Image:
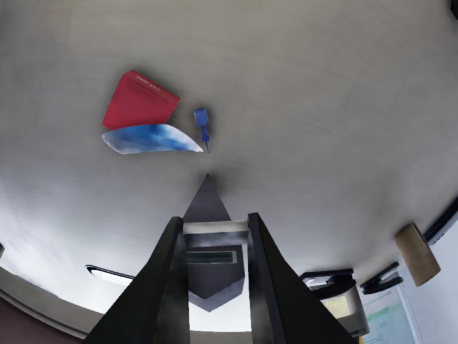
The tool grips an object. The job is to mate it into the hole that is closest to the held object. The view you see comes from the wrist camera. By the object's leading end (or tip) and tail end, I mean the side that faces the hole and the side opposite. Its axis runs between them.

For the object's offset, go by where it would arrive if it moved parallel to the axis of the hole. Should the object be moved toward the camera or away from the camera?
away from the camera
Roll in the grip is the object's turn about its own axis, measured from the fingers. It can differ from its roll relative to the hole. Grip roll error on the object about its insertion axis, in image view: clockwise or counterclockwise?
counterclockwise
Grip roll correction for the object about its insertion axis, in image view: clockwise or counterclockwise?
clockwise
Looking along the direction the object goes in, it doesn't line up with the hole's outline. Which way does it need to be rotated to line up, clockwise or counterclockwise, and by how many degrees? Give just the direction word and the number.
clockwise 2
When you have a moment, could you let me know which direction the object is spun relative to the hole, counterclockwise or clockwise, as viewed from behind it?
Counterclockwise
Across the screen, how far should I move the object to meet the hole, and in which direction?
7.8 mm to the left
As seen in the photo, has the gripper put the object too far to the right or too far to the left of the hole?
It has put it too far to the right.
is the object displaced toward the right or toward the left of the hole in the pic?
toward the right
